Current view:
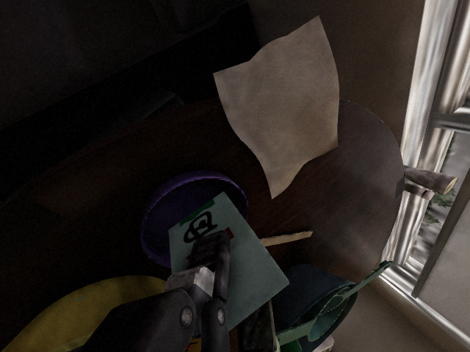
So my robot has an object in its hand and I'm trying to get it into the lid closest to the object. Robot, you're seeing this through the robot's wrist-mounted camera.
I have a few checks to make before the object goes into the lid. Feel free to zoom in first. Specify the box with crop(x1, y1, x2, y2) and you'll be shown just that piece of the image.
crop(50, 92, 310, 352)
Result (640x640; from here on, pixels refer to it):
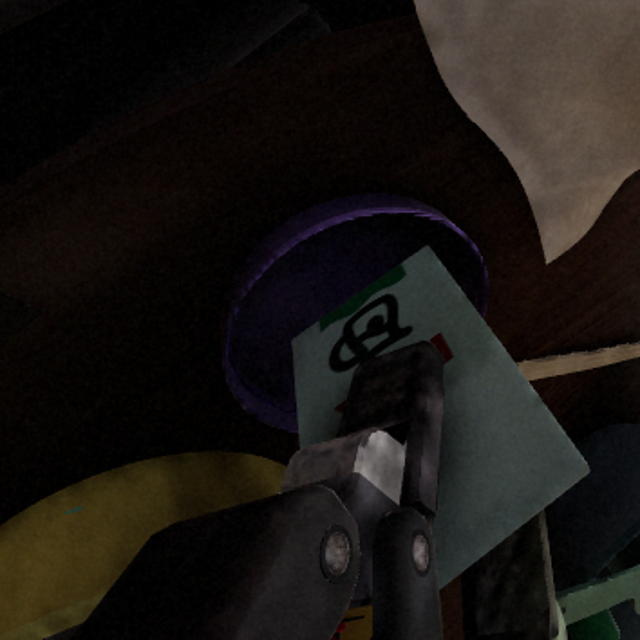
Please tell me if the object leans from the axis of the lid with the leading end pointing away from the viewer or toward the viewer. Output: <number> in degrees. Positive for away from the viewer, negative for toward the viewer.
8.8
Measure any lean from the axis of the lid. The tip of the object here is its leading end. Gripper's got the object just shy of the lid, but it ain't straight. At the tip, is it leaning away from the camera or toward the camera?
Away
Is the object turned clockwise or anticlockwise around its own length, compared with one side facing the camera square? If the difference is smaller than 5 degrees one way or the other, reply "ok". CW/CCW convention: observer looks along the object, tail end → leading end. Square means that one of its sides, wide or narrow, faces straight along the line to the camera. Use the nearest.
Anticlockwise
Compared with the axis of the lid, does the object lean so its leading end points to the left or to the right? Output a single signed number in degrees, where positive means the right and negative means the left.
4.6
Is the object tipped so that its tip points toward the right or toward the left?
Its tip points toward the right.
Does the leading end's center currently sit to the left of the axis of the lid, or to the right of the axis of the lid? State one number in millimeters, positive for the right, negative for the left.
7.4
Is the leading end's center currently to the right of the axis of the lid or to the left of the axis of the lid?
Right
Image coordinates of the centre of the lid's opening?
(372, 331)
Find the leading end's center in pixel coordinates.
(402, 340)
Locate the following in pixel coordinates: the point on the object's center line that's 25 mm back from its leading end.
(423, 389)
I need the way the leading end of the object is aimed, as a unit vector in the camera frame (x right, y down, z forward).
[-0.34, -0.33, 0.88]
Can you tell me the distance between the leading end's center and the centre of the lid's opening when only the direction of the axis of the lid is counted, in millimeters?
10.3
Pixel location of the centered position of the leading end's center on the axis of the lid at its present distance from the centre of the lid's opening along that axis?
(382, 350)
